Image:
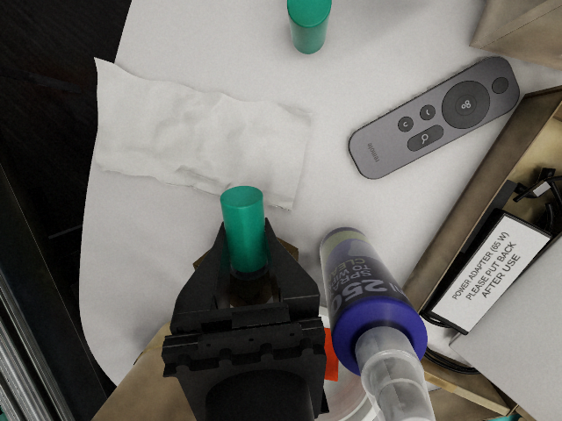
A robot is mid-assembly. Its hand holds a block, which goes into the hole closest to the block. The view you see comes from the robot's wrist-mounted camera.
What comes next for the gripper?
Tilt the block's back end 8 degrees toward the viewer, pivoting on its leading end. Then slide it straight in.
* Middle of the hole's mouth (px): (249, 261)
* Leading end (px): (249, 259)
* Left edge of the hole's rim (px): (230, 265)
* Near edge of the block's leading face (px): (251, 272)
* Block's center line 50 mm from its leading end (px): (242, 207)
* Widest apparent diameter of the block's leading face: 37 px
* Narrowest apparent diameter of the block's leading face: 25 px
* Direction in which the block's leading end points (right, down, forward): [0.03, 0.83, 0.56]
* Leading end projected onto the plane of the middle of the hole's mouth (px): (249, 262)
